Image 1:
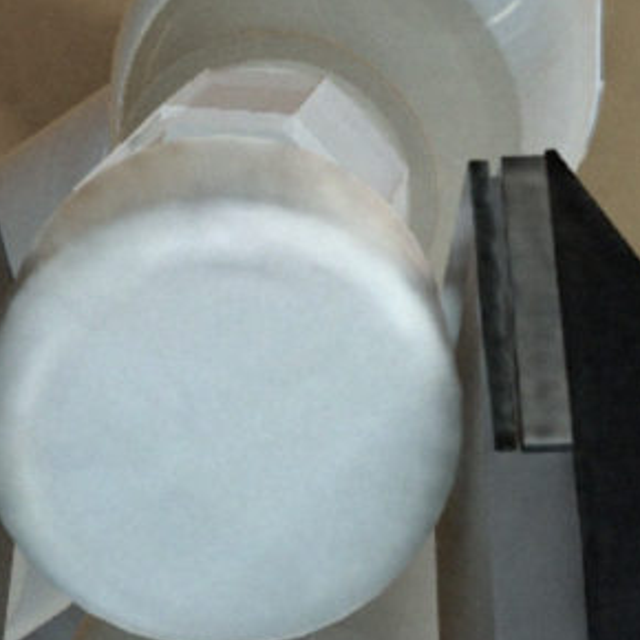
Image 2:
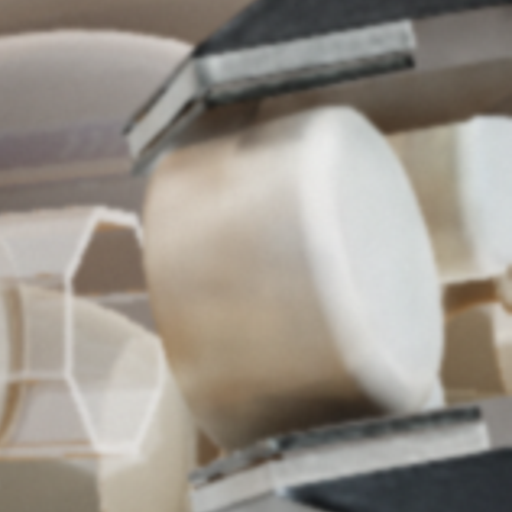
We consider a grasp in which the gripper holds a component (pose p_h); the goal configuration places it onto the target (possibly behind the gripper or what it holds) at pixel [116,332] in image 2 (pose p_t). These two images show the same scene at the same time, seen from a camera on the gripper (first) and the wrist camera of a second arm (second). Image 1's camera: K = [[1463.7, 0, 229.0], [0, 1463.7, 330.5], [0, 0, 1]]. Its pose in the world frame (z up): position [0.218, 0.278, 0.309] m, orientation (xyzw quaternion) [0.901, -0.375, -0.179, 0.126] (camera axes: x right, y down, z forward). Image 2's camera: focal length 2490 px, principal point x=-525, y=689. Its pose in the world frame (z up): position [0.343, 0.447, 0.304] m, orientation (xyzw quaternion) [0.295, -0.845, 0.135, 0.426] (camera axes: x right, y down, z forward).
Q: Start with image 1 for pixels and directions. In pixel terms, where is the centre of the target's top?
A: x=225, y=265

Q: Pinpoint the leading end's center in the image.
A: x=226, y=345

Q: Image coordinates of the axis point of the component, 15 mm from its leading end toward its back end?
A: x=217, y=428

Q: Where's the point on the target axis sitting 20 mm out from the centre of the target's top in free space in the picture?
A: x=156, y=360

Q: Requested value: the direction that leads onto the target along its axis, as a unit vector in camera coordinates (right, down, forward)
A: [0.23, -0.36, 0.90]

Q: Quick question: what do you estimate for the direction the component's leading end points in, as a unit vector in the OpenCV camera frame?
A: [0.03, -0.35, 0.94]

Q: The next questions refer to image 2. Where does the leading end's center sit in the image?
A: x=212, y=306

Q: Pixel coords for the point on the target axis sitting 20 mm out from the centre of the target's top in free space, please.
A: x=312, y=319

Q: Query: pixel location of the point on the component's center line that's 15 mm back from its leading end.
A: x=358, y=265

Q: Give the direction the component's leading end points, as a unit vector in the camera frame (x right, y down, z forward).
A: [-0.77, 0.17, 0.62]

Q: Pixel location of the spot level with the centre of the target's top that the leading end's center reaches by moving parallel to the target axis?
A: x=128, y=312

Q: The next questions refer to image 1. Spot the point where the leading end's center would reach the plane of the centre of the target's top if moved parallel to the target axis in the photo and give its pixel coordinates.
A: x=251, y=304

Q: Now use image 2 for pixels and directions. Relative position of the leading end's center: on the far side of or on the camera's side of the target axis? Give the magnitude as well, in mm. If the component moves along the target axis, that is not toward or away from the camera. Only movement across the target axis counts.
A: far side, 3.3 mm

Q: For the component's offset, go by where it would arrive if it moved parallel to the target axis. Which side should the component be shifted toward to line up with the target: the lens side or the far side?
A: the lens side

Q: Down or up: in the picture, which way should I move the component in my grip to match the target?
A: down

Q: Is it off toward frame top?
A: Yes
